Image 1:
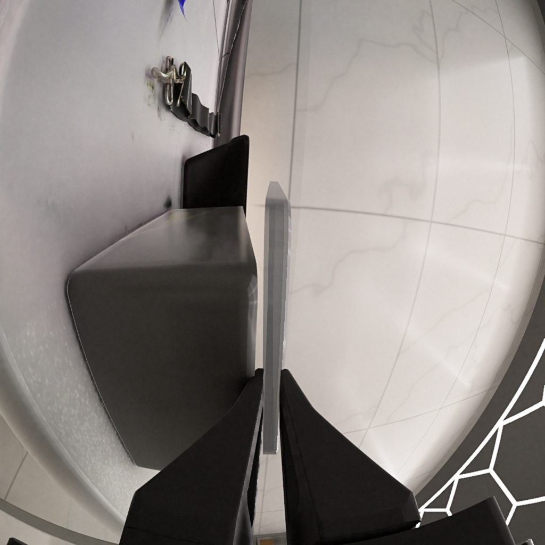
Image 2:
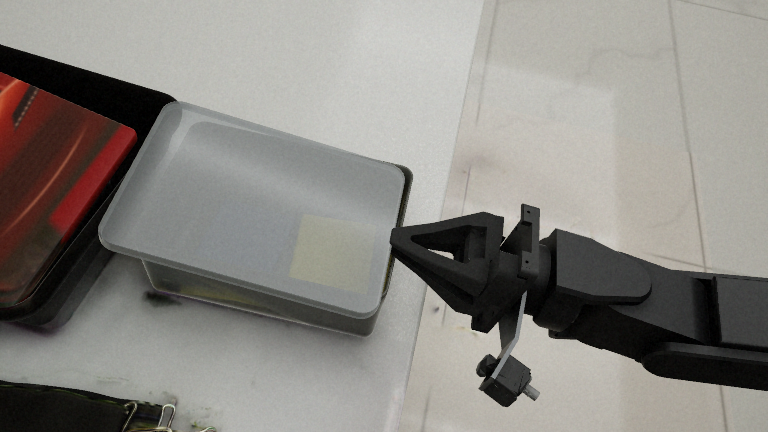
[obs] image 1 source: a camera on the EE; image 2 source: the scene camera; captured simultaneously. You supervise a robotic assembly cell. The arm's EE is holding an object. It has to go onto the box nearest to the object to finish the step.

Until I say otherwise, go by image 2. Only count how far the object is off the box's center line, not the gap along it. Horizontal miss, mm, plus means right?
-13 mm
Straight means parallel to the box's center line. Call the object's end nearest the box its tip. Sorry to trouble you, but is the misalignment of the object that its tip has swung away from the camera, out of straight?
Yes
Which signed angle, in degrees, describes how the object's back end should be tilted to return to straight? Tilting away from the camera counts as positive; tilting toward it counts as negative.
+5°
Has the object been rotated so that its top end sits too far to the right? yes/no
yes
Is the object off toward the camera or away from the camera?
toward the camera
